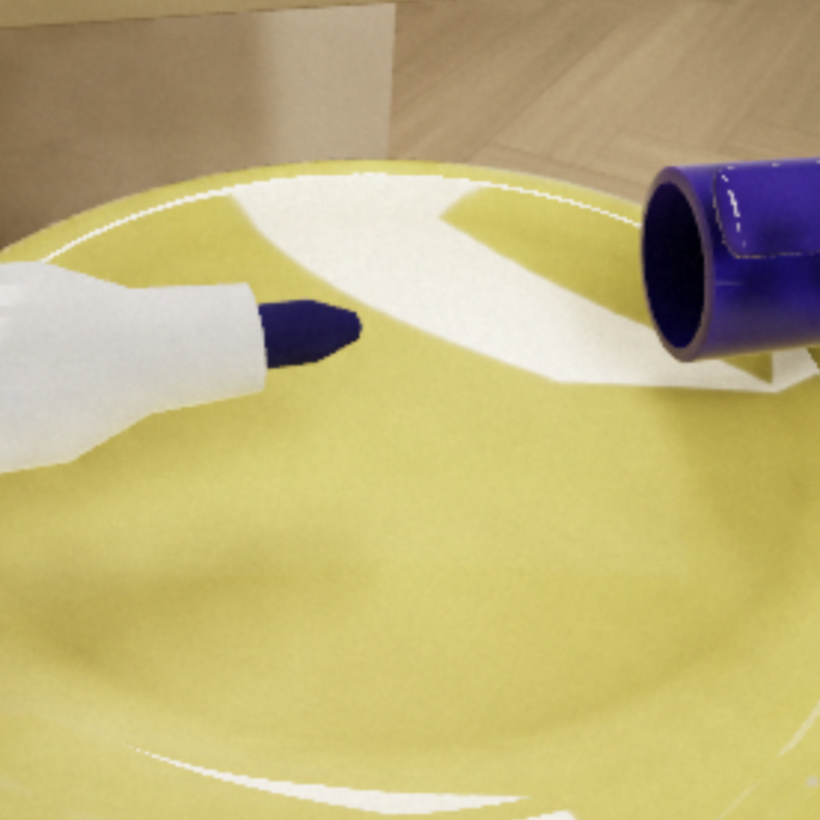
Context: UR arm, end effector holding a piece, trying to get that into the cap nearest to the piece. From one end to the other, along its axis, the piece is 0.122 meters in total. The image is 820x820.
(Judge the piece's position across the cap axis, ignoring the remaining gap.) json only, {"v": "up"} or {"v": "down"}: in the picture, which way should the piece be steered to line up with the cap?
{"v": "up"}

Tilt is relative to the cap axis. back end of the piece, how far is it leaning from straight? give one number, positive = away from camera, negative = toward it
-10°

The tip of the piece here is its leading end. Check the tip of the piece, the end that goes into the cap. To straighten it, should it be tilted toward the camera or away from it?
Toward the camera

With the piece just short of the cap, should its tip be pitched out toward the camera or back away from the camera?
Out toward the camera

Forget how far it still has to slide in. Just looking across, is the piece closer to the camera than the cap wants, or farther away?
closer

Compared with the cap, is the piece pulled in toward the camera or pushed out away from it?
Pulled in

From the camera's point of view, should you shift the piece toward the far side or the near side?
The far side
